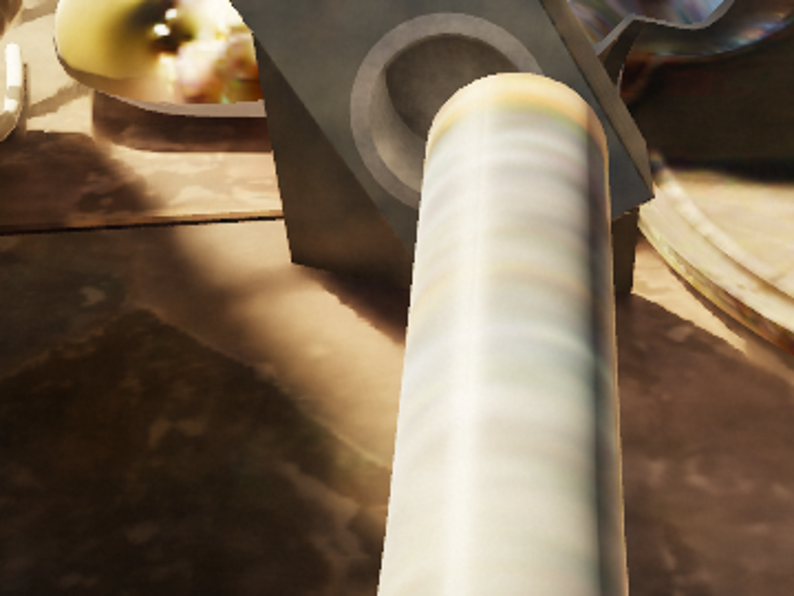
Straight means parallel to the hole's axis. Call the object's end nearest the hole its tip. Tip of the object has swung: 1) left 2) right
1

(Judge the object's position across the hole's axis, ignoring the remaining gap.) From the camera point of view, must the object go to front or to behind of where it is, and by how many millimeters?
To behind, 4.4 mm

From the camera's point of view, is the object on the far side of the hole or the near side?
The near side

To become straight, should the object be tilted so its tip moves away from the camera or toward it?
It should be tilted so its tip moves away from the camera.

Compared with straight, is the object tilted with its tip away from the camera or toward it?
It's tilted with its tip toward the camera.

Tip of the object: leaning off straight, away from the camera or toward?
Toward

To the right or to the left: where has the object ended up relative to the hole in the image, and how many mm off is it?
To the right, 11.3 mm

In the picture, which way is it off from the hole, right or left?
right
